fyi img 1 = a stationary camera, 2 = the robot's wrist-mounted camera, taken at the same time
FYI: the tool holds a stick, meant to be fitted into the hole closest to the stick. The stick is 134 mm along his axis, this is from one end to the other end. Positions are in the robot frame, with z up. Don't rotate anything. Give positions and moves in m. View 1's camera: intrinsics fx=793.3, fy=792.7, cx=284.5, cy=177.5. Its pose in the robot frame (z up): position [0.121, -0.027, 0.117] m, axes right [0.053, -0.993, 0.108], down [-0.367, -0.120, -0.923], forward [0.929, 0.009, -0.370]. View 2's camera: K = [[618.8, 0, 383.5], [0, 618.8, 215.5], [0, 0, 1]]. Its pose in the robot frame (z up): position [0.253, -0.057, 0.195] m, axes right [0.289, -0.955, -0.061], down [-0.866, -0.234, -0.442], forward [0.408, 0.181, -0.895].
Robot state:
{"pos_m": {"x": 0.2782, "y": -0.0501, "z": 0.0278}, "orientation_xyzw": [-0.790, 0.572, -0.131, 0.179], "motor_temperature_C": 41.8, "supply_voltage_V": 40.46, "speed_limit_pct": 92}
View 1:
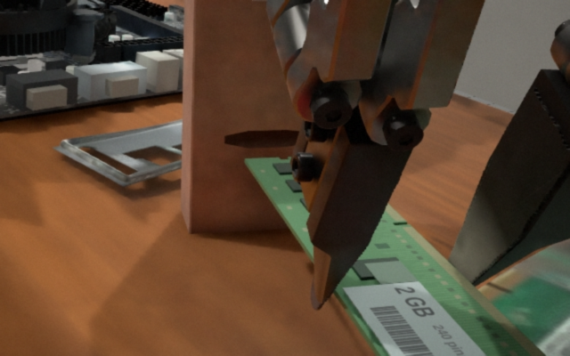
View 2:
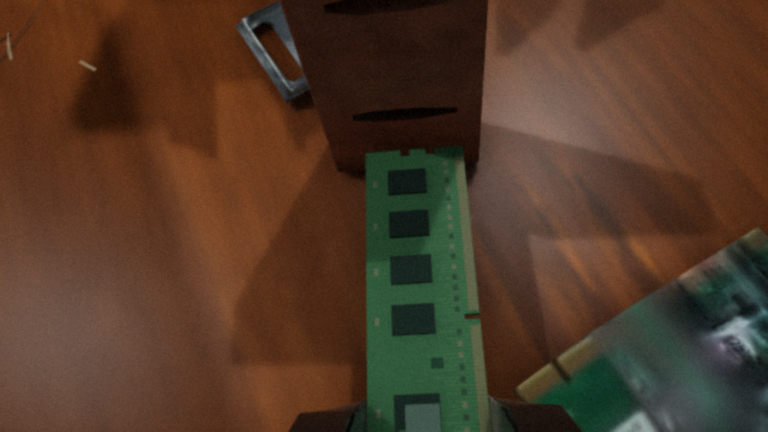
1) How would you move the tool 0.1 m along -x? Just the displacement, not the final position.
{"x": -0.1000, "y": 0.0000, "z": 0.0000}
